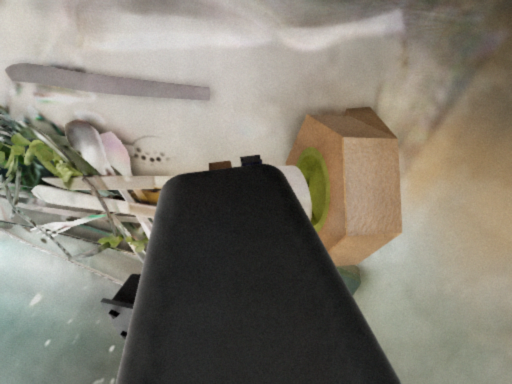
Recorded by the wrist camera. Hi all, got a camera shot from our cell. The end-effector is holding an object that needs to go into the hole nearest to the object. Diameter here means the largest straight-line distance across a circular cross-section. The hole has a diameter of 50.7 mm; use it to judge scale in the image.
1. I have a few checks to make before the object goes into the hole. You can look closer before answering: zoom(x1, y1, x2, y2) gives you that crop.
zoom(210, 110, 380, 280)
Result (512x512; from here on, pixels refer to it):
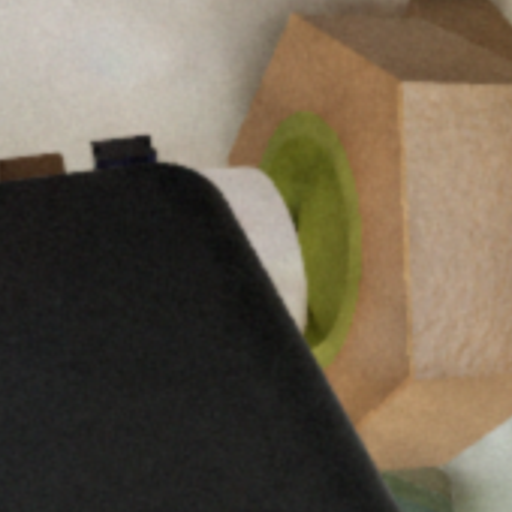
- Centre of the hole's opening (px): (297, 242)
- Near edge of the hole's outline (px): (349, 240)
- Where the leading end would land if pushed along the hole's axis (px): (303, 259)
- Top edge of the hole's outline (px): (295, 135)
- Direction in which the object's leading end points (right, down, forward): [0.96, -0.19, 0.21]

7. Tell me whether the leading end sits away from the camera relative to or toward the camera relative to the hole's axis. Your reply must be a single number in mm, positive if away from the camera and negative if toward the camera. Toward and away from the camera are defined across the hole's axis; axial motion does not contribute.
-3
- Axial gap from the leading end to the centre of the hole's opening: 9 mm
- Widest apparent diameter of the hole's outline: 216 px
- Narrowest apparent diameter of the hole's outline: 91 px
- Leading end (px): (267, 260)
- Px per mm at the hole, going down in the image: 4.2

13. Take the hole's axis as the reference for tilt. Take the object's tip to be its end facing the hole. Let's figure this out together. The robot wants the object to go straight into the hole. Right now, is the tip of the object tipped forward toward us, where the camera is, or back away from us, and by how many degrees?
Forward toward us, 2.0 degrees.

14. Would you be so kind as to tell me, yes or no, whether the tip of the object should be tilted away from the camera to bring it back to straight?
Yes
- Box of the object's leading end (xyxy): [232, 166, 308, 353]

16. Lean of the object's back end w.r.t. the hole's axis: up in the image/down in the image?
Down

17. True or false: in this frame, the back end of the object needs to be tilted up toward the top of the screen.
True
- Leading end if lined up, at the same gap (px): (261, 243)
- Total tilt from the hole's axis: 10.3°
